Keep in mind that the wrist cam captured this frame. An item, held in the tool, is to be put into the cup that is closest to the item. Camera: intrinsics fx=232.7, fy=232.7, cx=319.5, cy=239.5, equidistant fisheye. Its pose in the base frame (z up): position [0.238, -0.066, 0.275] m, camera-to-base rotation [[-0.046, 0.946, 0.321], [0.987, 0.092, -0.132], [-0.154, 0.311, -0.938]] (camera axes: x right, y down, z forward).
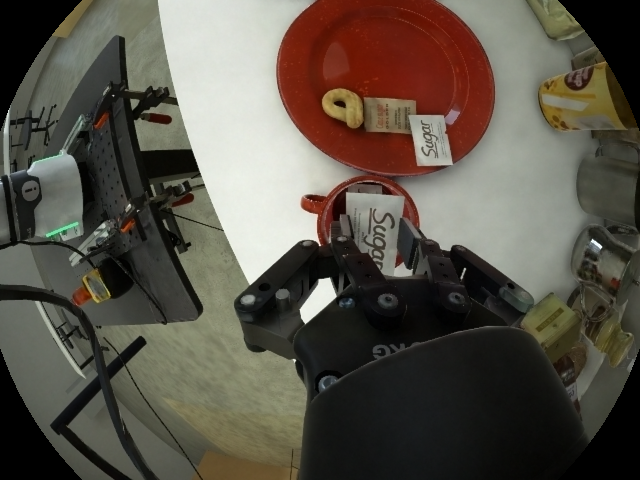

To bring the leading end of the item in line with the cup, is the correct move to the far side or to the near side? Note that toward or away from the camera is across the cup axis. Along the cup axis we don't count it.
far side
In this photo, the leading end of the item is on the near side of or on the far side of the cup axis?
near side
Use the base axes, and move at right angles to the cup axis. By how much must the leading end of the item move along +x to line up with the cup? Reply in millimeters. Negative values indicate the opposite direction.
+1.9
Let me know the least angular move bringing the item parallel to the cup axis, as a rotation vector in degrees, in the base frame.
[2, 2, 0]
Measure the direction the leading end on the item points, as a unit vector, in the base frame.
[0.03, -0.04, -1.00]
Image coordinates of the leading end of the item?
(371, 238)
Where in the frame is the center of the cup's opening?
(368, 228)
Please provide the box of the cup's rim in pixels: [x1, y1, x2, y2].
[321, 179, 416, 272]
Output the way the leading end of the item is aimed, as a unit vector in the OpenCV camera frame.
[0.12, -0.28, 0.95]
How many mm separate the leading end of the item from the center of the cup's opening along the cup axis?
Can't tell exactly from this far: about 20 to 41 mm. A closer look would help.
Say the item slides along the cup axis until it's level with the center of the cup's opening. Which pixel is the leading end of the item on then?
(369, 226)
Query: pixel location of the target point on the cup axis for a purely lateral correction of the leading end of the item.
(370, 240)
